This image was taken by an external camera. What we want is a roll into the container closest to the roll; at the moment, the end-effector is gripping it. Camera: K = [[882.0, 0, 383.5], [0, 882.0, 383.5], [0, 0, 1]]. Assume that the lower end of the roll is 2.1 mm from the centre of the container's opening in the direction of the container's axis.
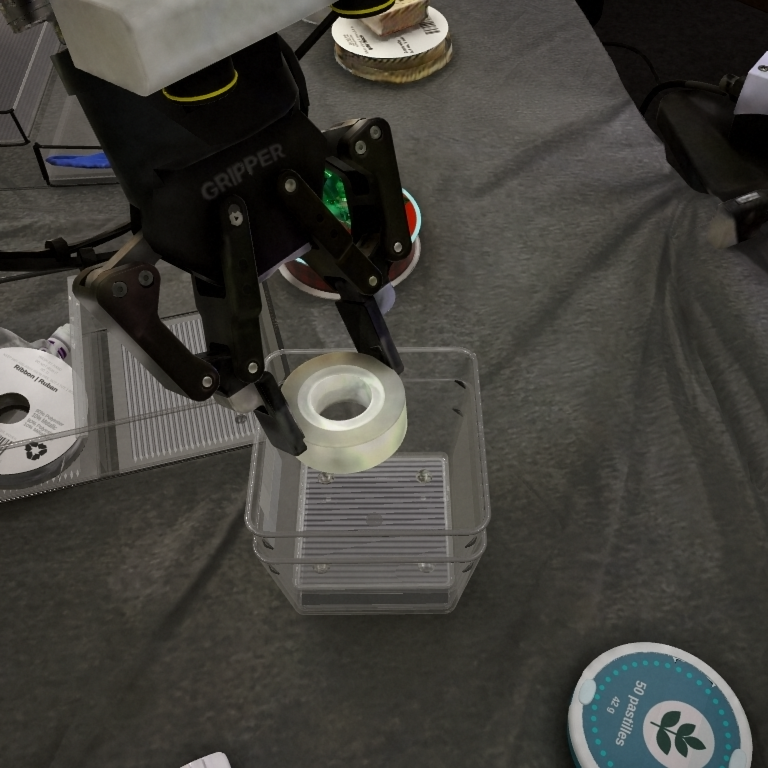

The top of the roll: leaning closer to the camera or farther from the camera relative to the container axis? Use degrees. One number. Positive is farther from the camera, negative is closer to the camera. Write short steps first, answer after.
Lower end at (345, 424)
10 mm back along its center line: (343, 409)
If it were straight, that would be at (344, 410)
The difference has a component of 0.9 px farther from the camera
At about 1.84 px/mm, that's 0.9 / 1.84 = 0.5 mm
Its top leans asin(0.5 / 10) = 3° that way, so its lower end points closer to the camera
=> 3
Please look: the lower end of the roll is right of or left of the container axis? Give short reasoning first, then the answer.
Lower end at (345, 424), container at (368, 433)
Gap along the axis ≈ 2.1 mm
Pushed straight in, it lands at (346, 427)
Its miss has a component of 22.1 px left
Scale that way ≈ 2.28 px/mm
Offset = 22.1 / 2.28 = 9.7 mm
=> left
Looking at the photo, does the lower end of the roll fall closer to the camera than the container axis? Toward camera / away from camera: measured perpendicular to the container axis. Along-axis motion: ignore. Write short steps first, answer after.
Lower end at (345, 424), container at (368, 433)
Gap along the axis ≈ 2.1 mm
Pushed straight in, it lands at (346, 427)
Its miss has a component of 7.8 px farther from the camera
Scale that way ≈ 1.84 px/mm
Offset = 7.8 / 1.84 = 4.2 mm
=> no
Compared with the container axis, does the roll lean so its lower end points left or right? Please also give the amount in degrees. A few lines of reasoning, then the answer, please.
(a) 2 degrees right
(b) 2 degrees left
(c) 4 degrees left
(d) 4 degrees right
Lower end at (345, 424)
10 mm back along its center line: (343, 409)
If it were straight, that would be at (344, 410)
The difference has a component of 0.8 px left
At about 2.33 px/mm, that's 0.8 / 2.33 = 0.3 mm
Its top leans asin(0.3 / 10) = 2° that way, so its lower end points right
=> a
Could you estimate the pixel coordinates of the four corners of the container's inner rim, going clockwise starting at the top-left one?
(268, 352), (472, 349), (487, 528), (247, 531)
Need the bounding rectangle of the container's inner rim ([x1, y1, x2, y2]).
[247, 349, 487, 531]
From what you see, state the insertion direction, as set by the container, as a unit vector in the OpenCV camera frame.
[0.03, 0.63, 0.77]
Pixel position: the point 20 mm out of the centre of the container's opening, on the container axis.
(366, 405)
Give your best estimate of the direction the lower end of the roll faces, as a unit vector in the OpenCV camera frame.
[0.06, 0.67, 0.74]
